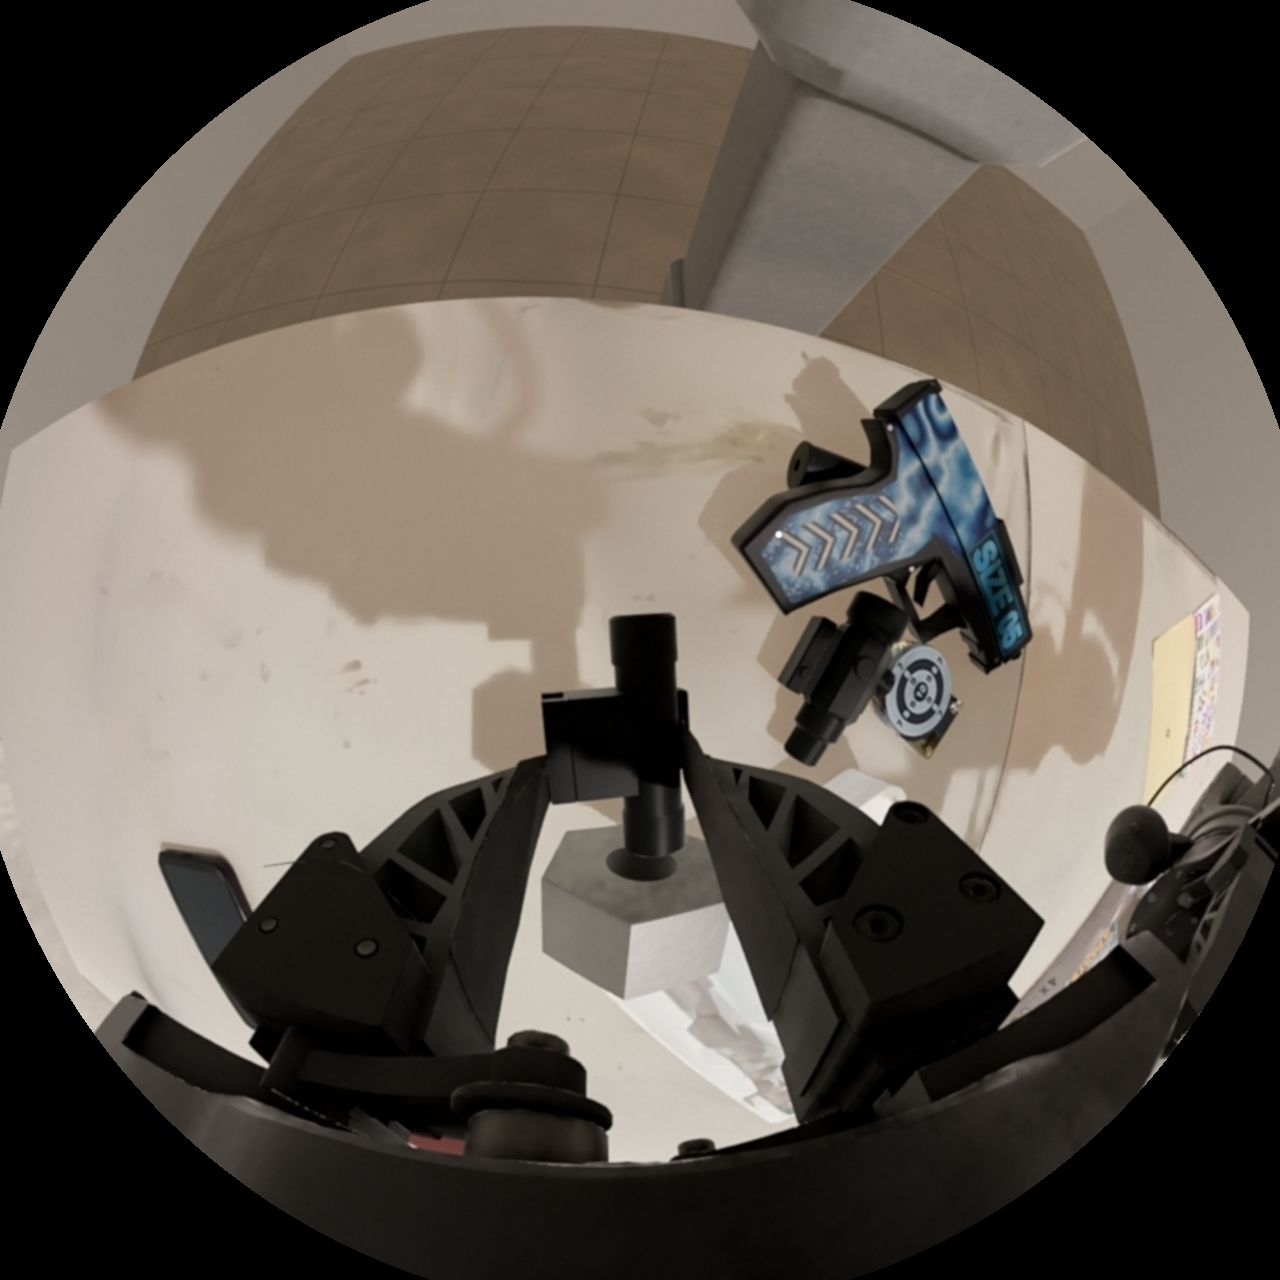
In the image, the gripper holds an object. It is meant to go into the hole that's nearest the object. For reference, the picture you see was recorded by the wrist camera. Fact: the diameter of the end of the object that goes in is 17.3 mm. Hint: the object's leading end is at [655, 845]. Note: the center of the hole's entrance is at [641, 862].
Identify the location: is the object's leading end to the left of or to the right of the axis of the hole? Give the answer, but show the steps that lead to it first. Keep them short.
Leading end at [655, 845], hole at [641, 862]
Gap along the axis ≈ 9.2 mm
Pushed straight in, it lands at [652, 871]
Its miss has a component of 11.7 px to the right
Scale that way ≈ 3.44 px/mm
Offset = 11.7 / 3.44 = 3.4 mm
Answer: right
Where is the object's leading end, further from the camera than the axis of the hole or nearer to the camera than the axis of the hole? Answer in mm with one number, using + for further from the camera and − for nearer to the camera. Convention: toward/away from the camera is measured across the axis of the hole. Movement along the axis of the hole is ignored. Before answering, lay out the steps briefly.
Leading end at [655, 845], hole at [641, 862]
Gap along the axis ≈ 9.2 mm
Pushed straight in, it lands at [652, 871]
Its miss has a component of 8.1 px nearer to the camera
Scale that way ≈ 1.71 px/mm
Offset = 8.1 / 1.71 = 4.7 mm
Answer: -4.7
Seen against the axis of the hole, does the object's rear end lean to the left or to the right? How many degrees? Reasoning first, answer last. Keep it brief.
Leading end at [655, 845]
50 mm back along its center line: [644, 668]
If it were straight, that would be at [672, 669]
The difference has a component of 27.3 px to the left
At about 3.91 px/mm, that's 27.3 / 3.91 = 7.0 mm
Its rear end leans asin(7.0 / 50) = 8° that way, so its leading end points to the right
Answer: 8 degrees left
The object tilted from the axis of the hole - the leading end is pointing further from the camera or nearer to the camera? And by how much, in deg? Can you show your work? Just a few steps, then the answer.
If it were straight, the object would be seen about 62° from end-on
It's seen about 62° from end-on
Its rear end leans 62 - 62 = 0°
Answer: 0 degrees
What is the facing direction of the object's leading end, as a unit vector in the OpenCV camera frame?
[0.06, 1.00, 0.04]
